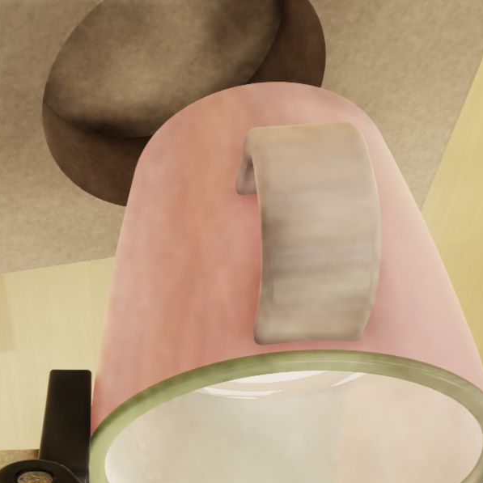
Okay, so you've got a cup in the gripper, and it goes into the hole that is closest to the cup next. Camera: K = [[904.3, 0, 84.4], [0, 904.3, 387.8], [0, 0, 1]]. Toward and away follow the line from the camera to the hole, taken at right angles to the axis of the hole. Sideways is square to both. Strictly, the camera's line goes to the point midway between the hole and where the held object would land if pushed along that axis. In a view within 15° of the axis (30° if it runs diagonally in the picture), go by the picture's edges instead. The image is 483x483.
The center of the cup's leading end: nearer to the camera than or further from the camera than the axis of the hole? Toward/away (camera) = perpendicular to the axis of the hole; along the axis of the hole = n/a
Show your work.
Leading end at (256, 178), hole at (184, 99)
Gap along the axis ≈ 21.4 mm
Pushed straight in, it lands at (226, 111)
Its miss has a component of 29.9 px further from the camera
Scale that way ≈ 3.63 px/mm
Offset = 29.9 / 3.63 = 8.2 mm
Final answer: Further

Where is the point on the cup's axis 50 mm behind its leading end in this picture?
(279, 388)

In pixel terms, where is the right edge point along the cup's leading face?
(383, 140)

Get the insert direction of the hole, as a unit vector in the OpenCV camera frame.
[-0.20, -0.80, 0.57]
